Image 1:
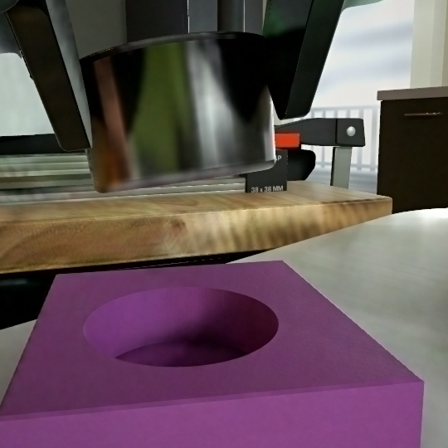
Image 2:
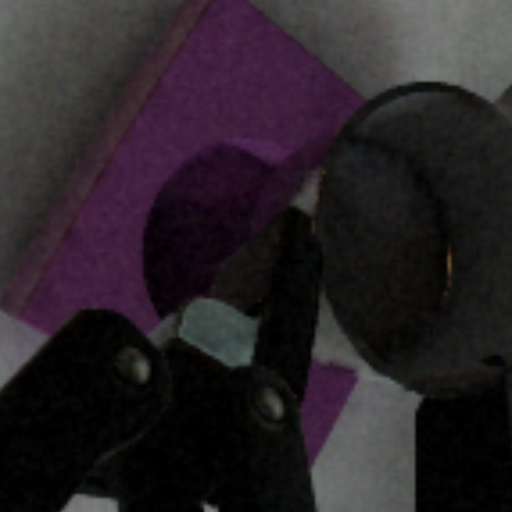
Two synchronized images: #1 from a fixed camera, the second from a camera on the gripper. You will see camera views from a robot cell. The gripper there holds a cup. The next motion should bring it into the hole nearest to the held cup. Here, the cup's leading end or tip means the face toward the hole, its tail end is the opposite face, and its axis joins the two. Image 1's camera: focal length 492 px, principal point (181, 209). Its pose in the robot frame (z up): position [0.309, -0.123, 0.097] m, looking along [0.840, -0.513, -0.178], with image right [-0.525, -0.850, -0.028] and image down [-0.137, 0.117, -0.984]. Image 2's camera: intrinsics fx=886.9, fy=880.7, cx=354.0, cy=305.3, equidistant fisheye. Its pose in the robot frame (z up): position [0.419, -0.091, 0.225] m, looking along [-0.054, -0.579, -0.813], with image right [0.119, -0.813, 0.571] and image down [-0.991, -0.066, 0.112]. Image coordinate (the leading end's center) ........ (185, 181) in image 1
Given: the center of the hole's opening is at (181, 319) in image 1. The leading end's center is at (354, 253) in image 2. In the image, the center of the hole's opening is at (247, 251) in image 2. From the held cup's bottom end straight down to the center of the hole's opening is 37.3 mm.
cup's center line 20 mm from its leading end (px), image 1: (174, 106)
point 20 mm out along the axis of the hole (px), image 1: (178, 248)

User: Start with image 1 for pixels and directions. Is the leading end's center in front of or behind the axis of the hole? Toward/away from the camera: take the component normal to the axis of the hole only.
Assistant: behind

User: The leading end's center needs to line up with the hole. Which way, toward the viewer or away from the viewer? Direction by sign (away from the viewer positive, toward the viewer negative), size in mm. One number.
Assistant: -4.0
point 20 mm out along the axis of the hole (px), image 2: (291, 257)
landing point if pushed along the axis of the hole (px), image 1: (189, 313)
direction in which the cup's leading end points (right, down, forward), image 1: [0.14, 0.99, 0.07]

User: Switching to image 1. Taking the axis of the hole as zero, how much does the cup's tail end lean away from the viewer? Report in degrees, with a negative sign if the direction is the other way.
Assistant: 6

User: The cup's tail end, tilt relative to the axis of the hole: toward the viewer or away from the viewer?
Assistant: away
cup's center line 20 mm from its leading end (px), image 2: (415, 243)

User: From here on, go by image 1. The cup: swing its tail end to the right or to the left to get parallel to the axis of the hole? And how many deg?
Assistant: 7 degrees right

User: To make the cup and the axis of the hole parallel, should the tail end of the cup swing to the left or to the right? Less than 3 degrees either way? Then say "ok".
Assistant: right
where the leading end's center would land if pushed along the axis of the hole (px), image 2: (263, 243)
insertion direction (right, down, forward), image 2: [-0.57, -0.11, 0.81]

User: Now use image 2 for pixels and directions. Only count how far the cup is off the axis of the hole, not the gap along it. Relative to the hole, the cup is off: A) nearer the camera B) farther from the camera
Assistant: B

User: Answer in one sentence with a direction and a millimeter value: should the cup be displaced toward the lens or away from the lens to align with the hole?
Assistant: It should be displaced 4.1 mm toward the lens.
